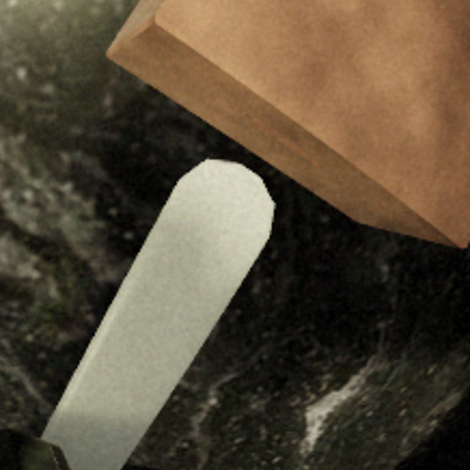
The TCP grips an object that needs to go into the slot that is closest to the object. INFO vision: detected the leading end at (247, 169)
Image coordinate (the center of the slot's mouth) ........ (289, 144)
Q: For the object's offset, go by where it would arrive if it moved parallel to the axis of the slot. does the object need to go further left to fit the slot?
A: no
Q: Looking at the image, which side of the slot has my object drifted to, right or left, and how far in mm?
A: Left, 3 mm
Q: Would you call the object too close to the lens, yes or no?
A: Yes
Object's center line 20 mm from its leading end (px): (161, 326)
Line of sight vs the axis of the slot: 76°
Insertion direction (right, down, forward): [0.48, -0.87, 0.14]
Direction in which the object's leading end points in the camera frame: [0.48, -0.87, 0.14]
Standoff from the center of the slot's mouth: 6 mm
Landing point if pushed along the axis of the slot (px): (273, 121)
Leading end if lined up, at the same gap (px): (266, 188)
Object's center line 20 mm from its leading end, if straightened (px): (162, 326)
